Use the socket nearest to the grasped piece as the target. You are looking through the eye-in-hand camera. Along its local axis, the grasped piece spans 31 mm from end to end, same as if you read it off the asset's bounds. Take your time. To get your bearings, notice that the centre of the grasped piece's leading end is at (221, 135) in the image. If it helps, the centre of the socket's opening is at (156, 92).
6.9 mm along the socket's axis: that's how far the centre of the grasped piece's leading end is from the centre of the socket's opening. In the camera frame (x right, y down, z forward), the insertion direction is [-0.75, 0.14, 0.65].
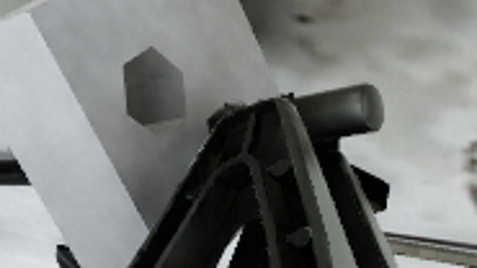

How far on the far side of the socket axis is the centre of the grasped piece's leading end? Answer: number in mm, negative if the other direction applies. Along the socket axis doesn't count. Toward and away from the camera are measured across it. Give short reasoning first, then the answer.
Leading end at (221, 135), socket at (156, 92)
Gap along the axis ≈ 6.9 mm
Pushed straight in, it lands at (195, 139)
Its miss has a component of 29.3 px farther from the camera
Scale that way ≈ 3.78 px/mm
Offset = 29.3 / 3.78 = 7.8 mm
=> 7.8
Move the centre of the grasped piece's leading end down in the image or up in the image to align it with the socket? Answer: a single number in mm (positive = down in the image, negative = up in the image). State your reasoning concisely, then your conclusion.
Leading end at (221, 135), socket at (156, 92)
Gap along the axis ≈ 6.9 mm
Pushed straight in, it lands at (195, 139)
Its miss has a component of 54.0 px down in the image
Scale that way ≈ 5.26 px/mm
Offset = 54.0 / 5.26 = 10.3 mm
=> -10.3
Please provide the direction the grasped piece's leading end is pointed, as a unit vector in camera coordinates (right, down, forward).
[-0.80, 0.17, 0.57]
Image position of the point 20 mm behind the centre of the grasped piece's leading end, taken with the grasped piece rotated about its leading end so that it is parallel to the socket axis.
(307, 121)
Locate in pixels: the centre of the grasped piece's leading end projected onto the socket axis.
(182, 86)
